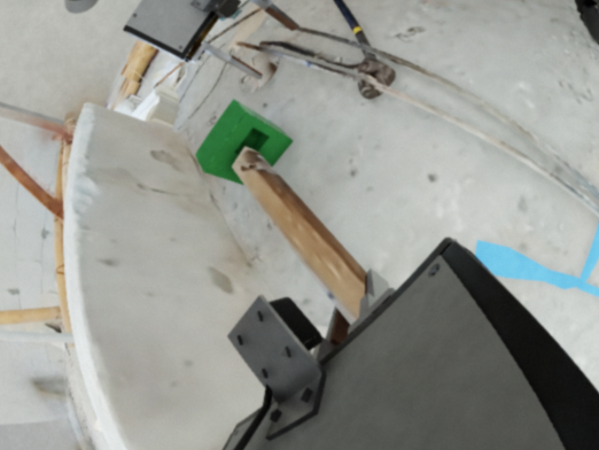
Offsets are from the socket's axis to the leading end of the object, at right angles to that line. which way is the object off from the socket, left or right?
left

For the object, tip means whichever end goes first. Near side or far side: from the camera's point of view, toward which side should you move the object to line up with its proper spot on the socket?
Near side

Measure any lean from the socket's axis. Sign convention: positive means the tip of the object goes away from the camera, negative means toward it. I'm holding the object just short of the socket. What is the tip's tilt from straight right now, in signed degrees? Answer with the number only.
3

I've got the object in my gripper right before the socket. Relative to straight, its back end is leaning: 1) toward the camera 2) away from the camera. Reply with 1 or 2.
1
